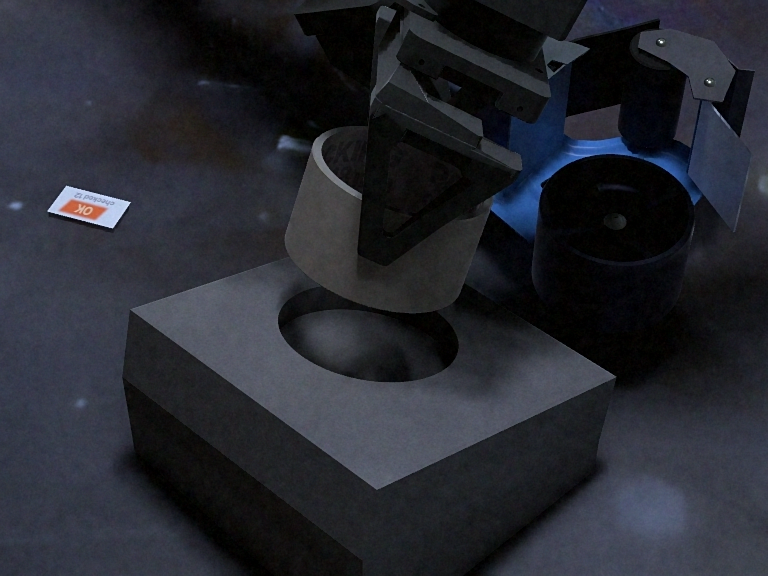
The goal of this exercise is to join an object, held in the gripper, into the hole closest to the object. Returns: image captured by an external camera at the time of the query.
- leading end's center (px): (373, 262)
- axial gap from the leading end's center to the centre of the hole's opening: 33.9 mm

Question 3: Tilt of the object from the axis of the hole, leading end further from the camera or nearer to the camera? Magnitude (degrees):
1° nearer
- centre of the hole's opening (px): (368, 331)

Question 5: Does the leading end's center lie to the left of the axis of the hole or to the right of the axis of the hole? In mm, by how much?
3.9 mm left

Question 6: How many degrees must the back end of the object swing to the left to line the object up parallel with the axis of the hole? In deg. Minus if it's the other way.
7

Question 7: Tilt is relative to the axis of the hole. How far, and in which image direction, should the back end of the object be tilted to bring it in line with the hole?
7° to the left
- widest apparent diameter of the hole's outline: 183 px
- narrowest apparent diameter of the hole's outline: 93 px
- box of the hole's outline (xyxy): [278, 284, 458, 382]
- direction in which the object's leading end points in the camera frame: [-0.29, 0.83, 0.47]
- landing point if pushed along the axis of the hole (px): (361, 324)
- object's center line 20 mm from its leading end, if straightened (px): (380, 224)

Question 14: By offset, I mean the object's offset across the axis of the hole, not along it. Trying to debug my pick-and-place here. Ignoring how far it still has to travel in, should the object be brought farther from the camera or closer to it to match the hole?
Closer
